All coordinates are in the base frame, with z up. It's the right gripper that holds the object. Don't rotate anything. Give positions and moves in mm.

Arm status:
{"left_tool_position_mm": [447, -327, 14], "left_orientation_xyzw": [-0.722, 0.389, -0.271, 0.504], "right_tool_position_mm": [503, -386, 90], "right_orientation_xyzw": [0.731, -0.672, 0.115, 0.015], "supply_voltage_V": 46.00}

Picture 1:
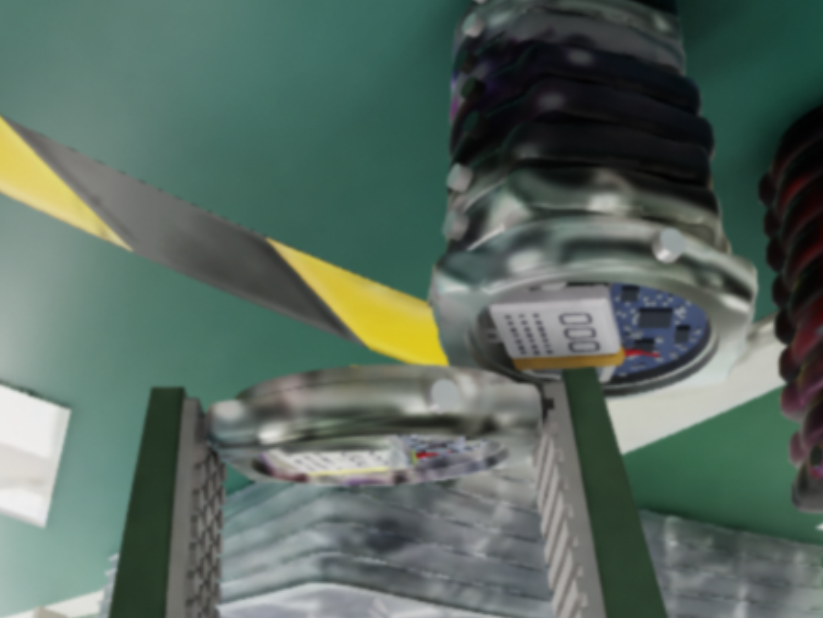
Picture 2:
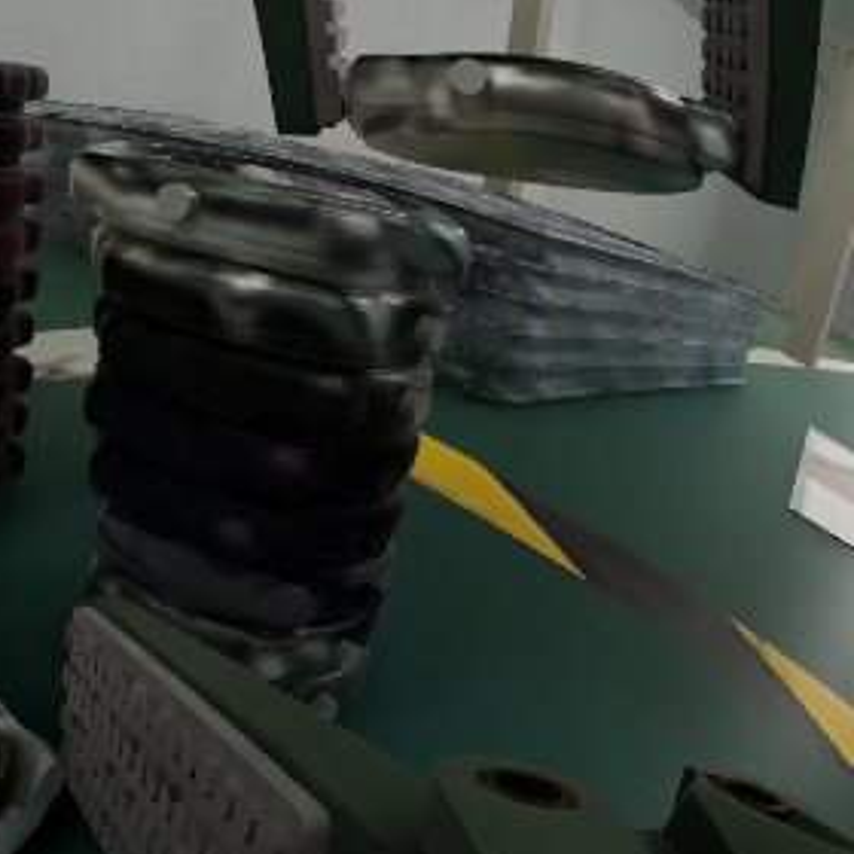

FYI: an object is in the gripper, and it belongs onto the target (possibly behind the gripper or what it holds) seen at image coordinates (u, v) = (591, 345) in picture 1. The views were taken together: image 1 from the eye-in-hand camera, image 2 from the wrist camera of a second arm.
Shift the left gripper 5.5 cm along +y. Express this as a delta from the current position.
[0, 55, 0]
